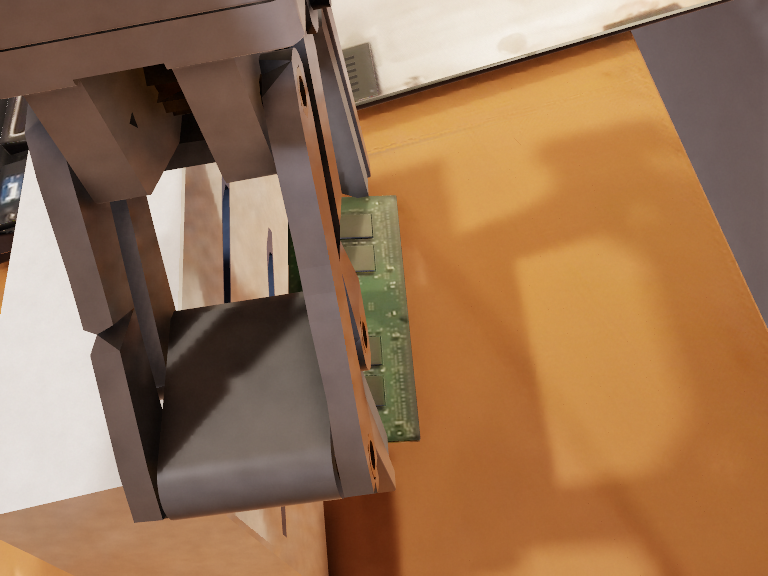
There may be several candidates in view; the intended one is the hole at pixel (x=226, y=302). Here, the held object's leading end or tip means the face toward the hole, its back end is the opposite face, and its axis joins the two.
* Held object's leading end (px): (288, 311)
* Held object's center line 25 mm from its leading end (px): (392, 307)
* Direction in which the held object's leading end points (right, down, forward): [-1.00, 0.04, -0.06]
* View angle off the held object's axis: 87°
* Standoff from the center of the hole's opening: 10.6 mm
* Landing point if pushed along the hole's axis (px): (247, 322)
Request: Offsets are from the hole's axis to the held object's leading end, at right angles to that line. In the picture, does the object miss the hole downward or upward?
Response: It misses downward in the picture.
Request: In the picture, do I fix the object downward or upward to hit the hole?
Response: Fix it upward in the picture.
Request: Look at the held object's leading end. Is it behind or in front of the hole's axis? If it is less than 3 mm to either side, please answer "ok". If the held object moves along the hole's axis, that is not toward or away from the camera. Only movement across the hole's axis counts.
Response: Behind
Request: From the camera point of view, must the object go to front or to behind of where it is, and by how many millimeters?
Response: To front, 10.5 mm
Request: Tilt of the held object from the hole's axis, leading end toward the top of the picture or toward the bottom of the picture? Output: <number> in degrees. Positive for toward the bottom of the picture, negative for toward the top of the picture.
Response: -12
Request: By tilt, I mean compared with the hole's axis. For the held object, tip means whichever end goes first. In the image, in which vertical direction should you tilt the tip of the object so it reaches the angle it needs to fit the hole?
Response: Down
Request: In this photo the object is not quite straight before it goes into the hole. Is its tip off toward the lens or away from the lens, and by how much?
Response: Toward the lens, 12°
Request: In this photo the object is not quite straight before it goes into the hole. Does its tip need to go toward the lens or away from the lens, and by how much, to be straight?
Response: Away from the lens, 12°
